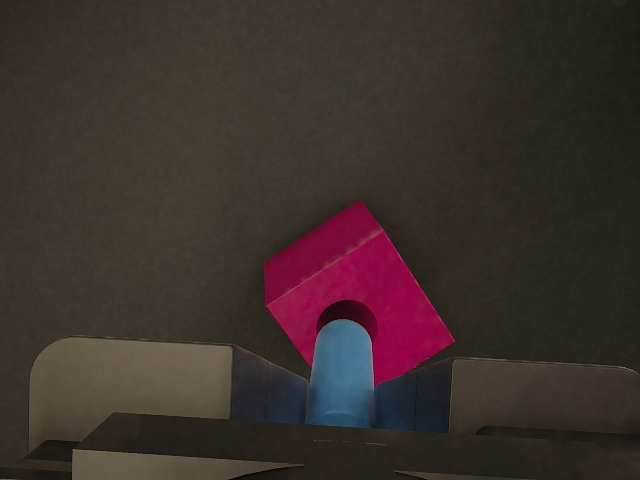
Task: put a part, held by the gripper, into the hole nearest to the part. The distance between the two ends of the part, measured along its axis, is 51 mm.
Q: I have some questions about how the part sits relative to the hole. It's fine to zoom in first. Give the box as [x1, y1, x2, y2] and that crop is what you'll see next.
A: [230, 190, 460, 420]
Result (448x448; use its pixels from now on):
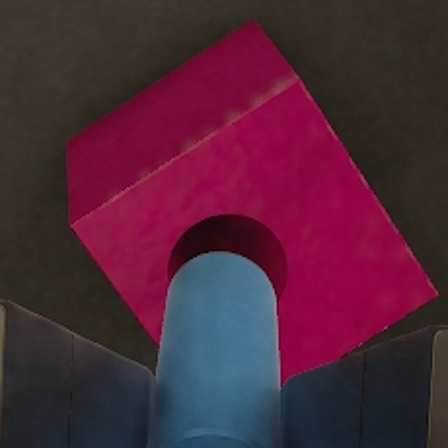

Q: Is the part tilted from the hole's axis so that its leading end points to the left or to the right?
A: Right

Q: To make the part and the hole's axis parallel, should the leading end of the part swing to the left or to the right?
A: Left

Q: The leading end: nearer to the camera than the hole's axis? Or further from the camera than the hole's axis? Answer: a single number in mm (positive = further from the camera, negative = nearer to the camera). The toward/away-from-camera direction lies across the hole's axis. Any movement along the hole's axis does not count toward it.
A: -8
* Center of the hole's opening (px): [228, 271]
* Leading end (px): [221, 301]
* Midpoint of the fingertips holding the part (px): [227, 414]
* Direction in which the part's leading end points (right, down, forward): [0.05, -0.28, 0.96]
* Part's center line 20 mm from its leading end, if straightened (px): [240, 360]
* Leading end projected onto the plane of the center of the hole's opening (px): [200, 233]
